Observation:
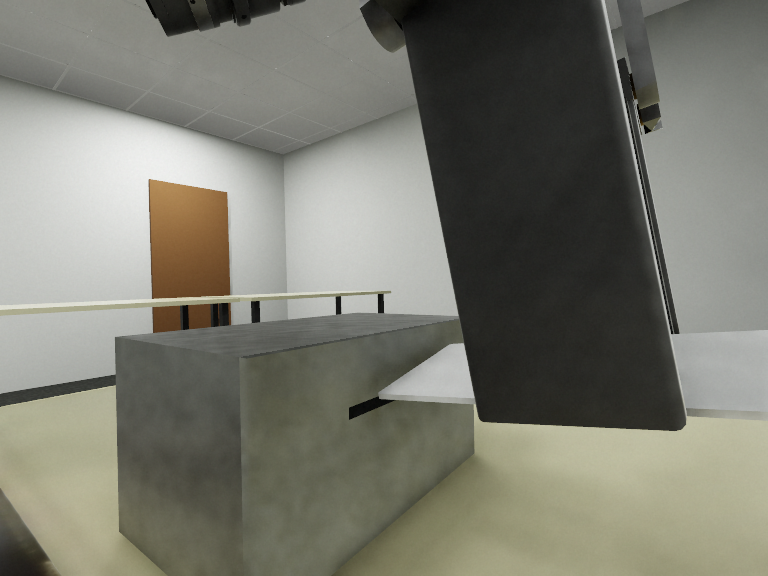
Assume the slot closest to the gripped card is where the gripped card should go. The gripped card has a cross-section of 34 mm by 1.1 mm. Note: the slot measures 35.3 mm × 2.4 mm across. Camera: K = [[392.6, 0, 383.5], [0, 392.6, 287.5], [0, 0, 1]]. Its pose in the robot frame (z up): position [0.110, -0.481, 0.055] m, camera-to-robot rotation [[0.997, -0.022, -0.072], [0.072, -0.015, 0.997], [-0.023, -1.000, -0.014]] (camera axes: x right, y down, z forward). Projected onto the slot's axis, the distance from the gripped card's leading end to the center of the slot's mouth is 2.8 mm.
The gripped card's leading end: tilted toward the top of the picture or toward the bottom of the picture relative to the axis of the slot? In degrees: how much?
down, 6°
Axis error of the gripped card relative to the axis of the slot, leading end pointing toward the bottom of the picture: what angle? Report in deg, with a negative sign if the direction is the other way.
6
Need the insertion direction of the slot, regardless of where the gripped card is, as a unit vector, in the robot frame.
[-0.84, 0.54, 0.00]
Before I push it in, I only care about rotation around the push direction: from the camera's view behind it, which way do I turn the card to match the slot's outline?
Clockwise
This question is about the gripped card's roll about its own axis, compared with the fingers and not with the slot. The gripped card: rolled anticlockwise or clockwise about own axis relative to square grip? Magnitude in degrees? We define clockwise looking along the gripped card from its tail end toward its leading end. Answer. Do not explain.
anticlockwise, 10°
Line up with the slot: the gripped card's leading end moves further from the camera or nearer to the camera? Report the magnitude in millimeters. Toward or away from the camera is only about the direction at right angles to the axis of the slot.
nearer, 2.5 mm
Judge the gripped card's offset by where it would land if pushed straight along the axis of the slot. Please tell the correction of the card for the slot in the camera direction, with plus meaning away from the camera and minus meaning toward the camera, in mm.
-2.5 mm
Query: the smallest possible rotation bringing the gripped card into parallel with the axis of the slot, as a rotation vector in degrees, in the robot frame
[4, 6, 0]
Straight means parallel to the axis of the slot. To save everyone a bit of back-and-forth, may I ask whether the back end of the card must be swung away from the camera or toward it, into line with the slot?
Away
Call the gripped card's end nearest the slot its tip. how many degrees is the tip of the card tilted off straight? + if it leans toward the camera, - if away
-2°
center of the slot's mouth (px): [399, 393]
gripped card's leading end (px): [419, 367]
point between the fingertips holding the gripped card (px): [602, 371]
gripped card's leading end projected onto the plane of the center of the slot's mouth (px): [409, 366]
